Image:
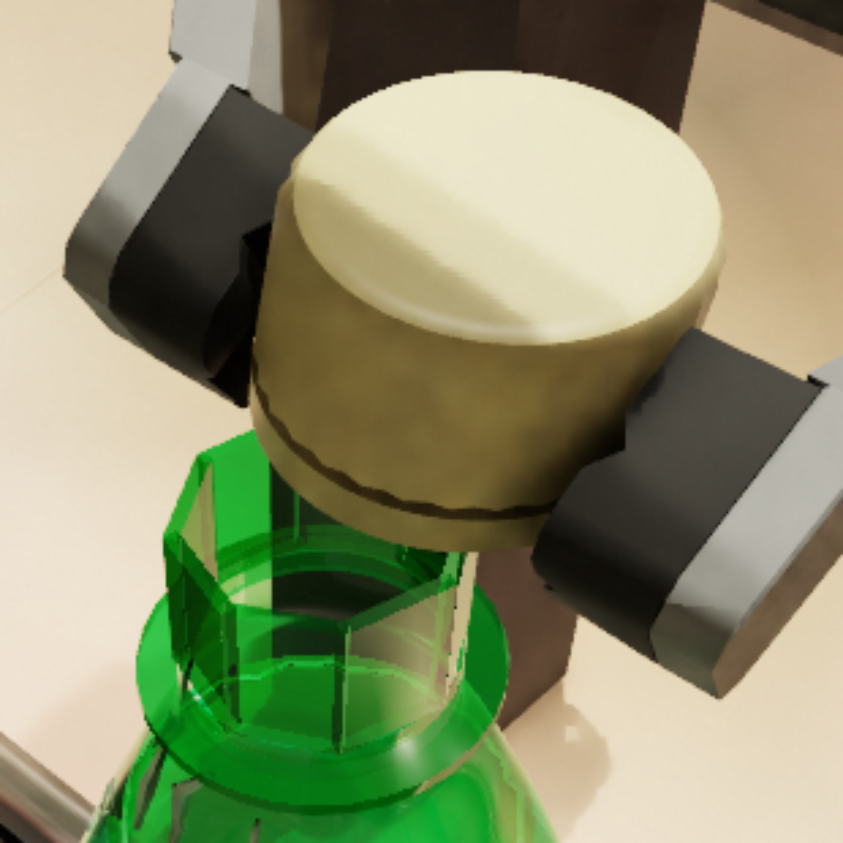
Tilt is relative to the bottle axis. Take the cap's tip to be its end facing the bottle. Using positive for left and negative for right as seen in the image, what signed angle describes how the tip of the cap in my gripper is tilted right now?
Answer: 7.0°
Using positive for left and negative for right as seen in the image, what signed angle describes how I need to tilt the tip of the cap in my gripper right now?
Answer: -7.0°
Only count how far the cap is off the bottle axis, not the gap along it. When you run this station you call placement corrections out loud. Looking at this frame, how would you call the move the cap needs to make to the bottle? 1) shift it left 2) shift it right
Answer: 1
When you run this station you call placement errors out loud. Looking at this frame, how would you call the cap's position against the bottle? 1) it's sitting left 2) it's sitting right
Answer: 2
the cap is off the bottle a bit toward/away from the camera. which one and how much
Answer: away, 5 mm
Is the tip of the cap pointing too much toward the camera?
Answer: No
